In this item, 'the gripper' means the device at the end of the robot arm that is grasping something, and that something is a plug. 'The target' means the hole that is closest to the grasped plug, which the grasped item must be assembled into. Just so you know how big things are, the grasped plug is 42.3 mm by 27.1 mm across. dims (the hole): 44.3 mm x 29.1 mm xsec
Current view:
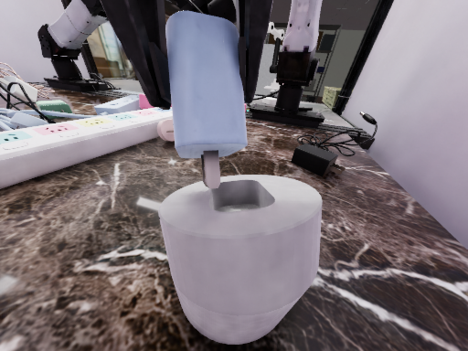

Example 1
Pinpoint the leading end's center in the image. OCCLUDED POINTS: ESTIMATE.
(211, 187)
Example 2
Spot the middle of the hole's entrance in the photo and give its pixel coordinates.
(238, 191)
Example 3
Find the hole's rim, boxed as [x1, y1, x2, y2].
[209, 179, 274, 212]
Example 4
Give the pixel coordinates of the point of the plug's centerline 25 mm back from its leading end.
(207, 133)
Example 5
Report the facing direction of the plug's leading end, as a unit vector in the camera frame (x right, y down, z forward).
[0.07, 1.00, 0.02]
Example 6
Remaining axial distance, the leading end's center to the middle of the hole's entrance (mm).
6.0 mm
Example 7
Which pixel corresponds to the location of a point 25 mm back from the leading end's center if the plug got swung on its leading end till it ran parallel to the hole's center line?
(204, 131)
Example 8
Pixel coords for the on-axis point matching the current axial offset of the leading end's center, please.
(237, 180)
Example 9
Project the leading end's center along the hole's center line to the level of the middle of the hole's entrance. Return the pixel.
(213, 199)
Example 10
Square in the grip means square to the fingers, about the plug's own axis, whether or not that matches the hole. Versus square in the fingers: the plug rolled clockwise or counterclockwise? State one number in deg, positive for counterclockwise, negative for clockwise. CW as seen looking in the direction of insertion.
14
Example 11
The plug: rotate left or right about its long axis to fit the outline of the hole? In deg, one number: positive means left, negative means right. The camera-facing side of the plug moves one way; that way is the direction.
11
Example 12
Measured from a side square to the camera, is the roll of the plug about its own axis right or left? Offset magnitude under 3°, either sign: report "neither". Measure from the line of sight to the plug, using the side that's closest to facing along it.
Right
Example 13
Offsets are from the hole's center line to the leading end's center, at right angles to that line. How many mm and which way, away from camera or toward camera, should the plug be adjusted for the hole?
7.7 mm away from the camera.
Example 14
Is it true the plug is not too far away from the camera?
Yes
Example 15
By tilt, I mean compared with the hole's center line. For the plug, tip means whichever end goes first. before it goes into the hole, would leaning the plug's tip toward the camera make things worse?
yes
